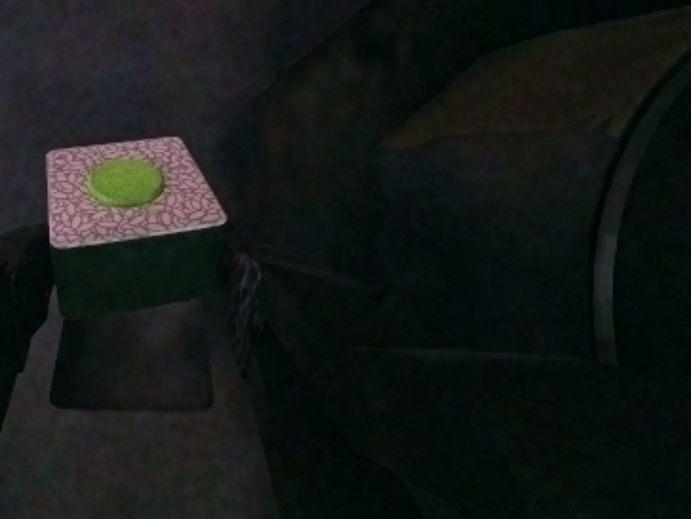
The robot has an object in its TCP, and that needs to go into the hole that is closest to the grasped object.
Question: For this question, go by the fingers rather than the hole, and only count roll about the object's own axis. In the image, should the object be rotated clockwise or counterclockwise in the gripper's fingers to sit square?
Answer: clockwise
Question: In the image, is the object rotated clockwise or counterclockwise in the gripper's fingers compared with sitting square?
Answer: counterclockwise
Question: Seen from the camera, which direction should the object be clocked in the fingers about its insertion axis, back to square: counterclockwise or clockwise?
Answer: clockwise
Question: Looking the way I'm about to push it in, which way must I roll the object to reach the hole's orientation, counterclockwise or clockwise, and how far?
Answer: Clockwise, 13°.
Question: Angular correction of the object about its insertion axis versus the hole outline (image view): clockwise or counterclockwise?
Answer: clockwise
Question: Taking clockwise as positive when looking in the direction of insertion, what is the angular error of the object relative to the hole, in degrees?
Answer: -13°
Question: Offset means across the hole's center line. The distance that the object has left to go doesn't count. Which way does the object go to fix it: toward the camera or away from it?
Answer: Toward the camera, 3.3 mm.
